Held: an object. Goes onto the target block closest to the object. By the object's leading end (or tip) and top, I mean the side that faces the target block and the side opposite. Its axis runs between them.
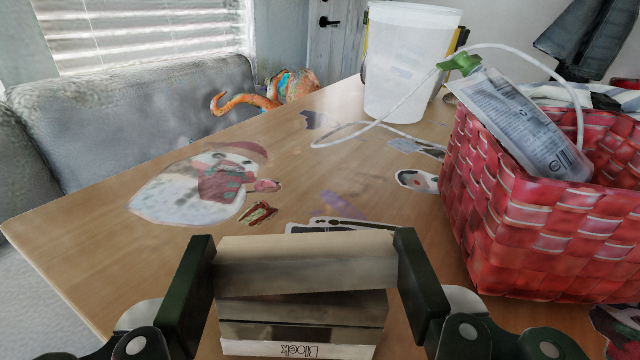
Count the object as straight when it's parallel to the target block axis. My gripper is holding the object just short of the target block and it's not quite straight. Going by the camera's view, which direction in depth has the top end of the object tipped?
Away from the camera
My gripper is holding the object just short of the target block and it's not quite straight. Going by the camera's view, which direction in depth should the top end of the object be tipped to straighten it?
Toward the camera
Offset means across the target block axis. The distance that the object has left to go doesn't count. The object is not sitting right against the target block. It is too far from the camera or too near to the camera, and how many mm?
Too near to the camera, by 4 mm.
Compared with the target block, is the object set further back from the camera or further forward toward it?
Further forward
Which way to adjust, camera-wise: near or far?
Far.
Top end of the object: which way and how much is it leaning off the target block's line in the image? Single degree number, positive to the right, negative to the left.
-6°
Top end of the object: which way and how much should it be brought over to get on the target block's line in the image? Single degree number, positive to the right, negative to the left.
6°
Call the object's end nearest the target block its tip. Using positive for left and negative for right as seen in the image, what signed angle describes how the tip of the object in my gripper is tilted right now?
-6°
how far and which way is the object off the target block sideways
1 mm right
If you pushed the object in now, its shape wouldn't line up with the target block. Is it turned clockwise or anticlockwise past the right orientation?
It's turned anticlockwise past it.
